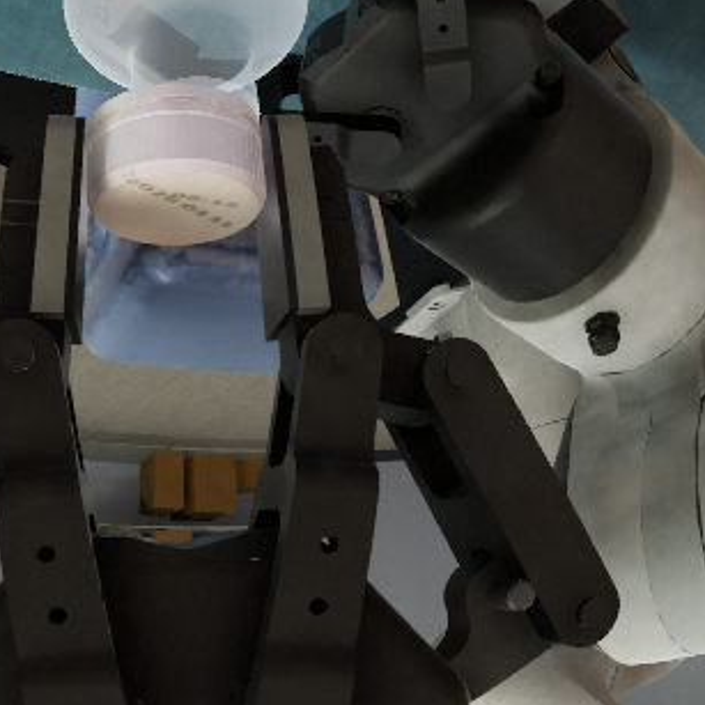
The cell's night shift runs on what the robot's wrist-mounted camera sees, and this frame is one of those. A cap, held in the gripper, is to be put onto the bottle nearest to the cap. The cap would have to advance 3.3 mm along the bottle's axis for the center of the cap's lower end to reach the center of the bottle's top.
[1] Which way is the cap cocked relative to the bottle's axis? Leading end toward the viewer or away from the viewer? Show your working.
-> Leading end at (173, 133)
10 mm back along its center line: (174, 178)
If it were straight, that would be at (174, 176)
The difference has a component of 2.6 px away from the viewer
At about 3.03 px/mm, that's 2.6 / 3.03 = 0.9 mm
Its back end leans asin(0.9 / 10) = 5° that way, so its leading end points toward the viewer
=> Toward
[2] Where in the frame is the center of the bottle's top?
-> (195, 119)
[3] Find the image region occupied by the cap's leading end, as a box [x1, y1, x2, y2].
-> [87, 82, 259, 174]
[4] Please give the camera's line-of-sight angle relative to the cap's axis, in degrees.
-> 57
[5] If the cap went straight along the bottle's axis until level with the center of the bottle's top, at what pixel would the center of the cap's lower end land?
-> (173, 119)
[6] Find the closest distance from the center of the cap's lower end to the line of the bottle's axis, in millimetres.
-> 4.4
